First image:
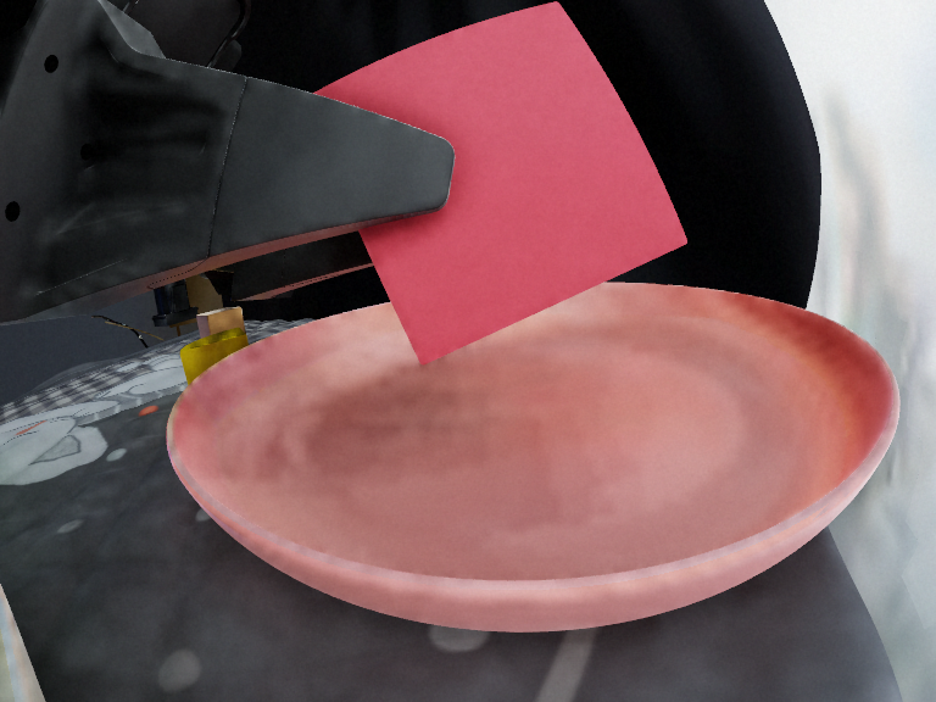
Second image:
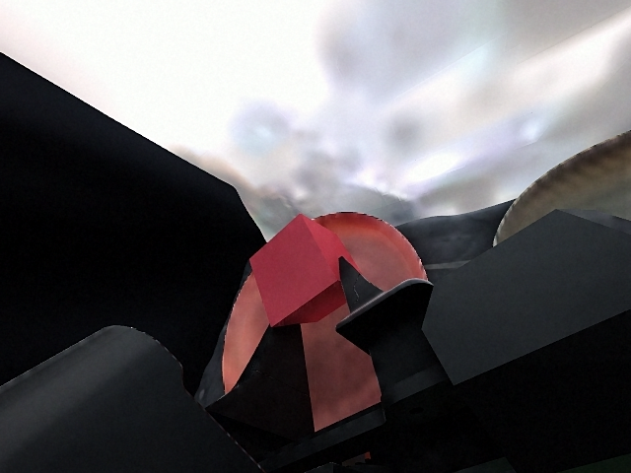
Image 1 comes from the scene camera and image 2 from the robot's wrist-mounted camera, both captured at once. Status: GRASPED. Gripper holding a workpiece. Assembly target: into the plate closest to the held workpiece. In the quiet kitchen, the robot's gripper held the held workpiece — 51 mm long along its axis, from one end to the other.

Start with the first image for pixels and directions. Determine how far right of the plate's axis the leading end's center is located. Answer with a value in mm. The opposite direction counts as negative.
2.8
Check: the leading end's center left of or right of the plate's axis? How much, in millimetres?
Right, 2.8 mm
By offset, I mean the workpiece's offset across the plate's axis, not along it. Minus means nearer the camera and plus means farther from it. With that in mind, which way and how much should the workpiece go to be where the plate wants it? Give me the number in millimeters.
+32.6 mm
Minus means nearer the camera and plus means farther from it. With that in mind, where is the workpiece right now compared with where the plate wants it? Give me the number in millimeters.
-32.6 mm
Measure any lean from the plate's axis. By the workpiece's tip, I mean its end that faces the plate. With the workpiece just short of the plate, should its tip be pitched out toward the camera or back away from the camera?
Back away from the camera
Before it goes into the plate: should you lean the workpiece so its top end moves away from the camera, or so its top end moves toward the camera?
toward
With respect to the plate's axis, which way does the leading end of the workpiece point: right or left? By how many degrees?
Right, 20°
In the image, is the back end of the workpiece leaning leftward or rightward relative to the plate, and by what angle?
Leftward, 20°
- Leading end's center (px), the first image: (538, 298)
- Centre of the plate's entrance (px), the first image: (528, 324)
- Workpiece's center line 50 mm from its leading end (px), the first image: (441, 100)
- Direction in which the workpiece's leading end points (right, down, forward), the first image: [0.42, 0.90, 0.13]
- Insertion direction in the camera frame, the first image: [0.10, 0.96, 0.26]
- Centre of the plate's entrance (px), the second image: (303, 300)
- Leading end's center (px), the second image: (327, 276)
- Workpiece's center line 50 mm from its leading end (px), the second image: (287, 268)
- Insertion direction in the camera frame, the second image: [0.55, 0.56, 0.62]
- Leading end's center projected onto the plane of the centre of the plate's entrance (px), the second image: (335, 283)
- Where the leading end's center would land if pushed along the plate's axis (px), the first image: (541, 354)
